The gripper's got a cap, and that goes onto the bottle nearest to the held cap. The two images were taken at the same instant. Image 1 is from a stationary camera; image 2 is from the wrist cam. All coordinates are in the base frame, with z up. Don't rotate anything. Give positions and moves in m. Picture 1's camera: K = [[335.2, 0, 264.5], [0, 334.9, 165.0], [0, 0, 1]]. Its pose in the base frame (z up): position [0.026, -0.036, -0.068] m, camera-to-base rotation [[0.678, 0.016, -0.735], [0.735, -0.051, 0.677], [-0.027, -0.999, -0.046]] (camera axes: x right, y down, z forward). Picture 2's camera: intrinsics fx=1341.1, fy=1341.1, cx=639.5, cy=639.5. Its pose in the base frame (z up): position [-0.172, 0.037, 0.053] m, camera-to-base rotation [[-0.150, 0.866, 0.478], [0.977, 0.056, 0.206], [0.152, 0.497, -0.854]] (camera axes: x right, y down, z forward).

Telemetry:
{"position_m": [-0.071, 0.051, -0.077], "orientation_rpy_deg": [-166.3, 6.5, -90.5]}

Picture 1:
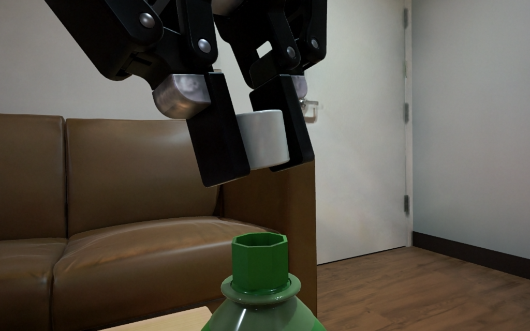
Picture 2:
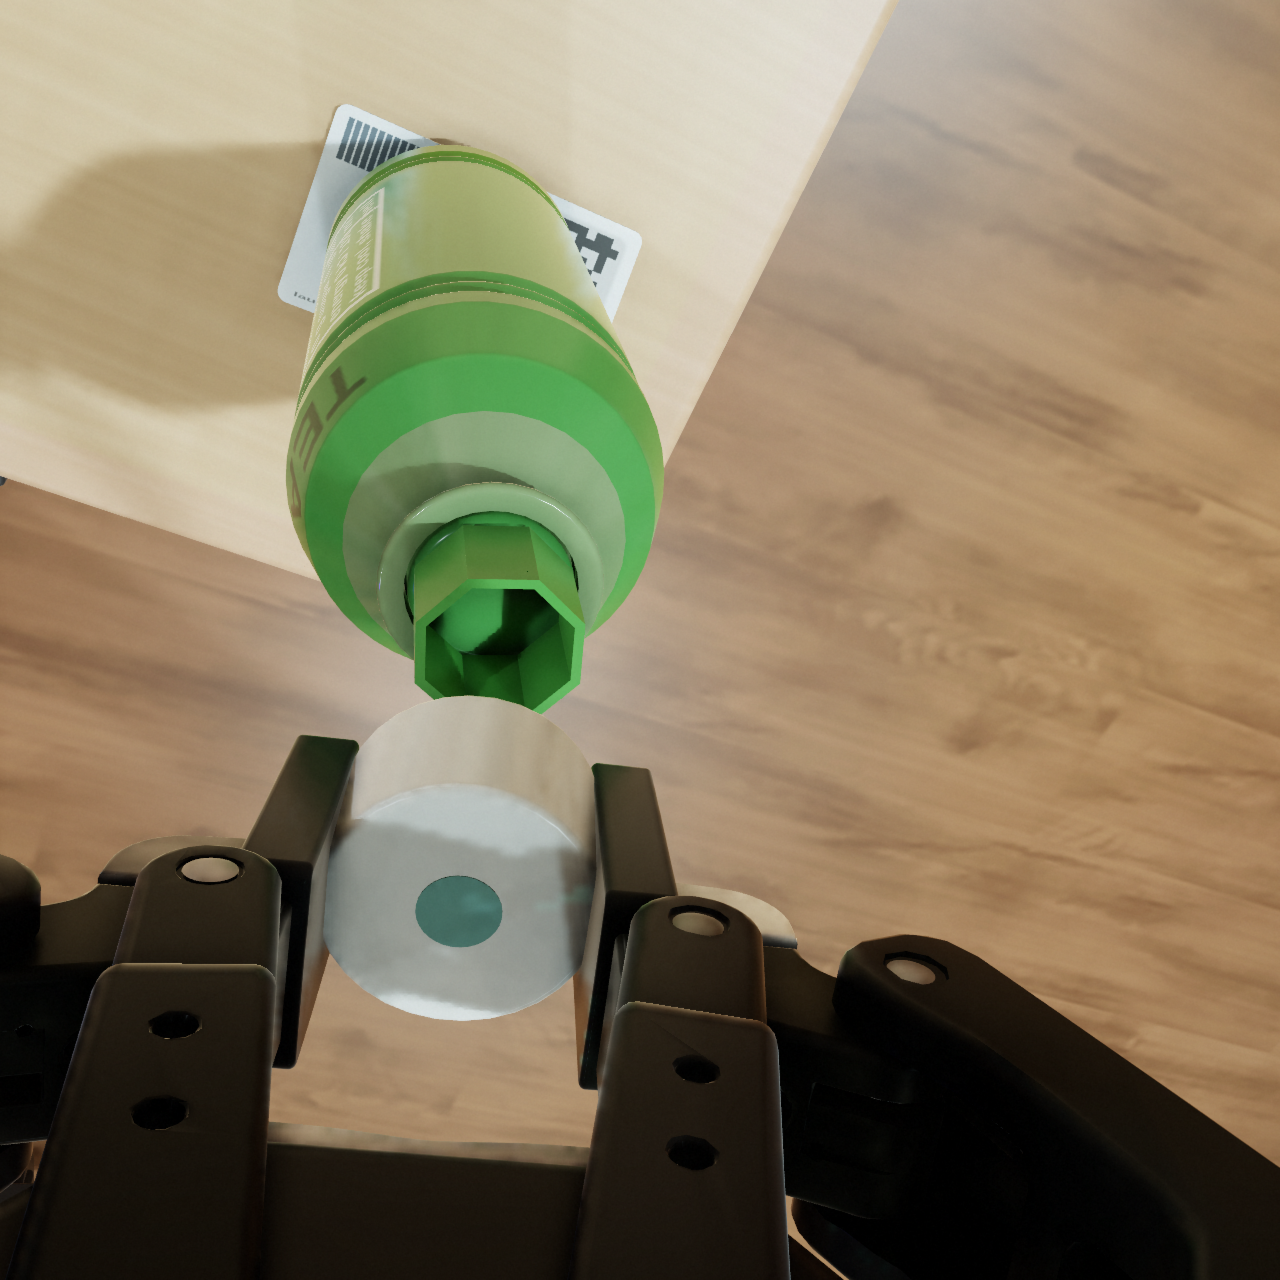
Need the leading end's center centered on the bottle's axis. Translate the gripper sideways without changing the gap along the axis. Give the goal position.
[-0.074, 0.056, -0.077]
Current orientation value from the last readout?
[-166.3, 6.5, -90.5]
